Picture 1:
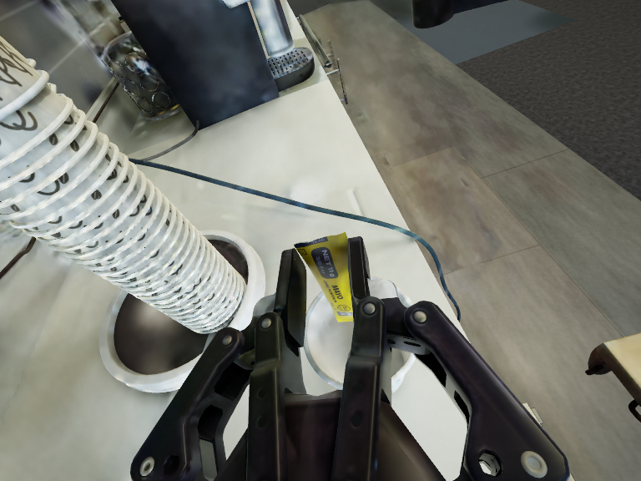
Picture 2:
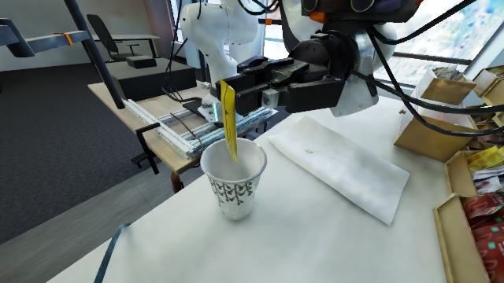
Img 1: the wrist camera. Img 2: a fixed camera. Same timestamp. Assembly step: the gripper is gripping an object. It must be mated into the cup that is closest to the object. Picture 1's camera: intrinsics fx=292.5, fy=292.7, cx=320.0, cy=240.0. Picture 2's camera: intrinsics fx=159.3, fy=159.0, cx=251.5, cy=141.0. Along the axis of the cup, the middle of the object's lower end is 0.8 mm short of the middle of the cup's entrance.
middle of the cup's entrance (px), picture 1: (358, 326)
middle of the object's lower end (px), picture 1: (356, 320)
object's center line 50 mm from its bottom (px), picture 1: (341, 287)
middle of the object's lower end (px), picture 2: (232, 157)
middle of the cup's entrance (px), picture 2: (234, 156)
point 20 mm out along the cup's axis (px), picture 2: (234, 145)
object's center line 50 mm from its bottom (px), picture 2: (229, 127)
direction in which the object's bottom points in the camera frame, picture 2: [-0.02, 0.77, 0.64]
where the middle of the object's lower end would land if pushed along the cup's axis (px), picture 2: (232, 158)
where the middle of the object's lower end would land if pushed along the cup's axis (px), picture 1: (357, 321)

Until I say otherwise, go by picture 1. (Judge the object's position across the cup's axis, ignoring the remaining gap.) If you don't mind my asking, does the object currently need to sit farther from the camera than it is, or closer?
closer

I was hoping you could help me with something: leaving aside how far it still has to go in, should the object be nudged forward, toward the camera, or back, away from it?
forward

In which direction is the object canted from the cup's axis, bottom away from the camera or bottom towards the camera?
towards
